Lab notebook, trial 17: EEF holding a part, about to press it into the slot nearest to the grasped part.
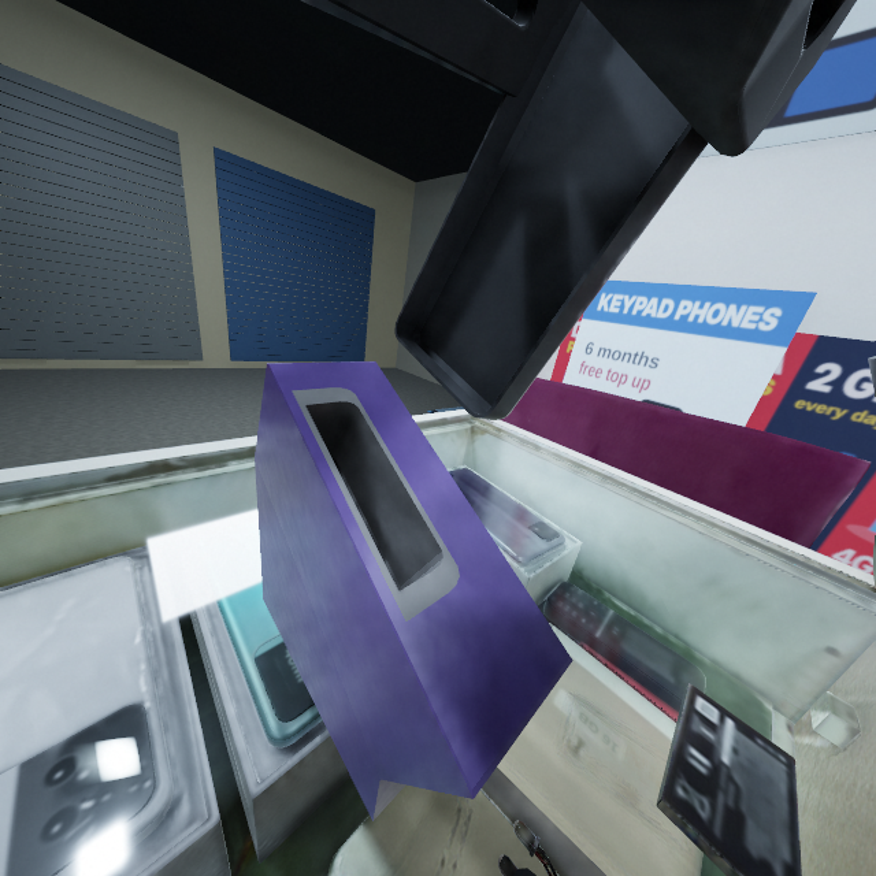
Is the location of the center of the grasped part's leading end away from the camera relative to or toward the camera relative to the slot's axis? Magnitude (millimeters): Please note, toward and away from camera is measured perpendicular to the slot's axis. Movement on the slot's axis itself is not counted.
away, 29.6 mm
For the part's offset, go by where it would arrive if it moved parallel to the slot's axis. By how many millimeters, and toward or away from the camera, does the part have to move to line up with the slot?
29.6 mm toward the camera.
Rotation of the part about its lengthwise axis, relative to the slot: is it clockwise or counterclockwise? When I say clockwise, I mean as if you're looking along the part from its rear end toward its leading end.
clockwise
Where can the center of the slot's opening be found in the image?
(372, 478)
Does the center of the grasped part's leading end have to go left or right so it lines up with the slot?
left
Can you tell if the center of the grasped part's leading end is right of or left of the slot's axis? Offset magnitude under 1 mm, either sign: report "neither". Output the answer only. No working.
right
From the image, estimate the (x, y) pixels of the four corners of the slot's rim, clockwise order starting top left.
(305, 405), (354, 400), (448, 561), (399, 591)
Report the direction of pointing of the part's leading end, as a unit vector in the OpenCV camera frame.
[-0.49, 0.76, 0.42]
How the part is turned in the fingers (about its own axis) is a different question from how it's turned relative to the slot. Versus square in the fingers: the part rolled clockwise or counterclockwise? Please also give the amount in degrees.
clockwise, 6°
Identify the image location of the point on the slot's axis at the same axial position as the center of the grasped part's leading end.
(398, 434)
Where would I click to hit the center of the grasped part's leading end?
(440, 375)
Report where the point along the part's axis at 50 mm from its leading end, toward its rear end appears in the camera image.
(551, 185)
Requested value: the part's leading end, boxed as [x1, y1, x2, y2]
[392, 335, 498, 425]
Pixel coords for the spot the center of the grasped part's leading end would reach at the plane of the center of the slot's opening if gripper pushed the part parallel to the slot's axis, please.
(415, 417)
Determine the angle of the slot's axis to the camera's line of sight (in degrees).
37°
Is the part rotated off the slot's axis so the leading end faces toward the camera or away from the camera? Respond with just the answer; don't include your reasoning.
toward
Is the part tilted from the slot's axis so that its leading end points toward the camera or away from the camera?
toward
